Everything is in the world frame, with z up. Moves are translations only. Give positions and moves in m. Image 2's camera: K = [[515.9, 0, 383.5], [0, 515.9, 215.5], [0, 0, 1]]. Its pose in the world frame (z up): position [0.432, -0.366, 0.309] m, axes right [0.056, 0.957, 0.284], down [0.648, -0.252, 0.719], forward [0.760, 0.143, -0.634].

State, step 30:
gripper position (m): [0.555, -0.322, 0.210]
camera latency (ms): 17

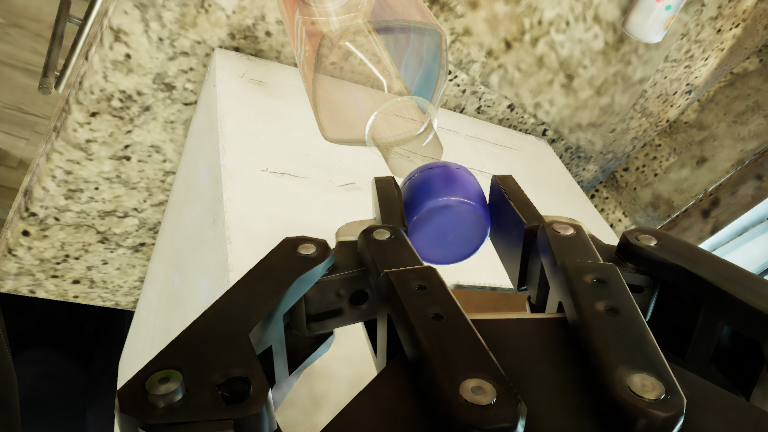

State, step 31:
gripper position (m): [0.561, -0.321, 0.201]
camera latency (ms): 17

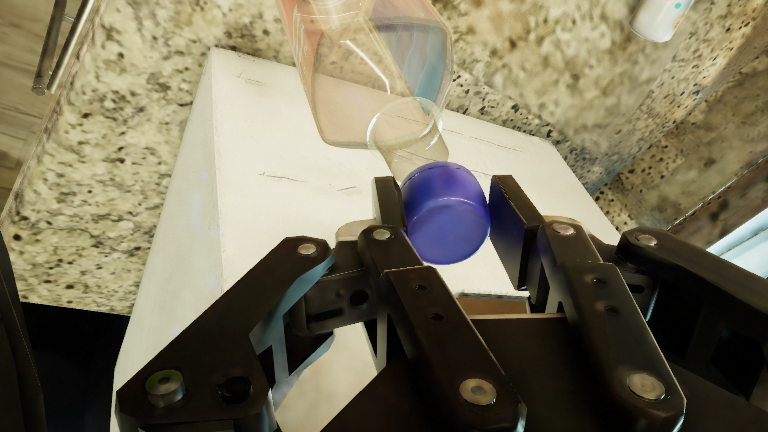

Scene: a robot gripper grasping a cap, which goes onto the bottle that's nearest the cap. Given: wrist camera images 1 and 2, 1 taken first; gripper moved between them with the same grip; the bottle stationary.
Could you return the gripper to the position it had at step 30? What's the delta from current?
[-0.006, -0.001, 0.009]
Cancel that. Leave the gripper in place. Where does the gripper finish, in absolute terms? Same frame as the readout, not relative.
[0.561, -0.321, 0.201]
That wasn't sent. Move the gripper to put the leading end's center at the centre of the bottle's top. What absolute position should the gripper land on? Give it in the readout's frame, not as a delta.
[0.561, -0.321, 0.183]
